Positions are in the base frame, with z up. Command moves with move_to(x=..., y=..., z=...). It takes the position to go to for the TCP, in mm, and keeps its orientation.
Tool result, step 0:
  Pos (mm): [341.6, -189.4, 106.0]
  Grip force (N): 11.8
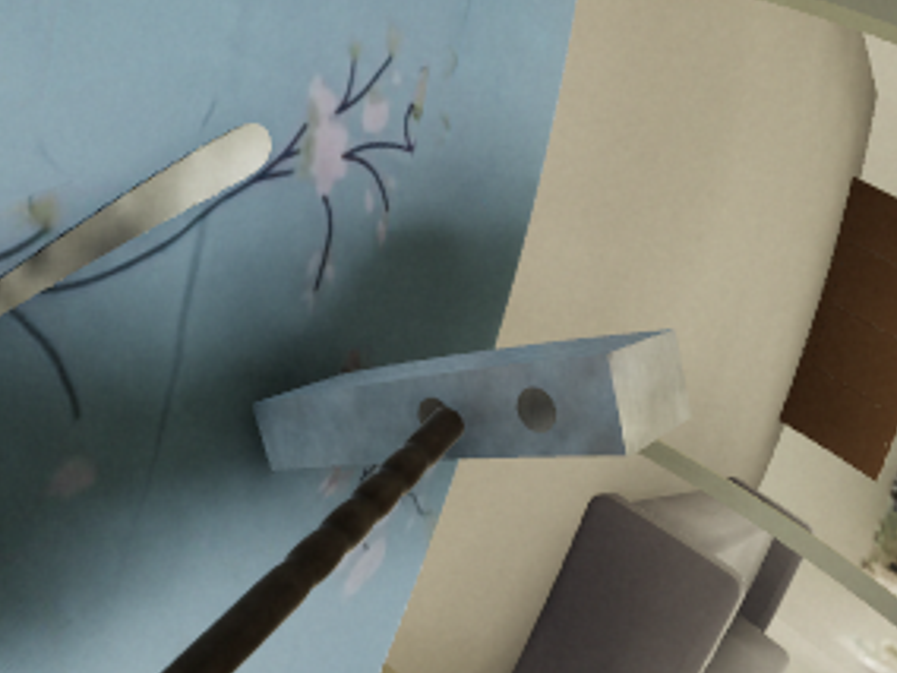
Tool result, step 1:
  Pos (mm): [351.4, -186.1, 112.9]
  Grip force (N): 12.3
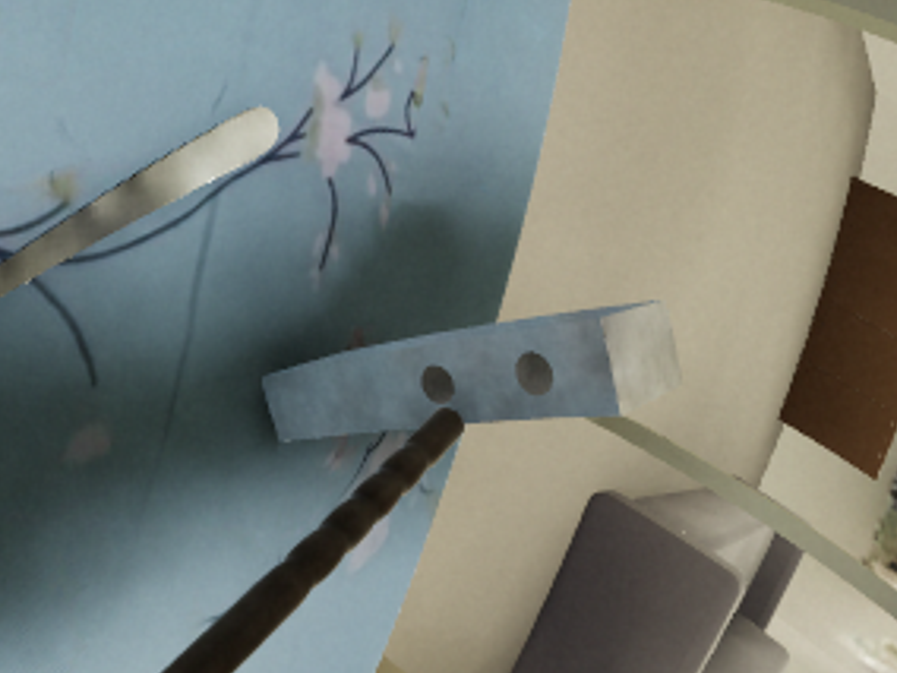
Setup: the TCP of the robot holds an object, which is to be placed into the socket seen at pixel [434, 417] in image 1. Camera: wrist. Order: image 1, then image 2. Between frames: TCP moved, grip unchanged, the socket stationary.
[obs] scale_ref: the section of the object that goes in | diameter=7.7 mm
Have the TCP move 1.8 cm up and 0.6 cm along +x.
move_to(x=357.4, y=-186.1, z=130.9)
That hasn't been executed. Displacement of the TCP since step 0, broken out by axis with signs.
[9.8, 3.3, 6.9]
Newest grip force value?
12.3 N
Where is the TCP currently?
[351.4, -186.1, 112.9]
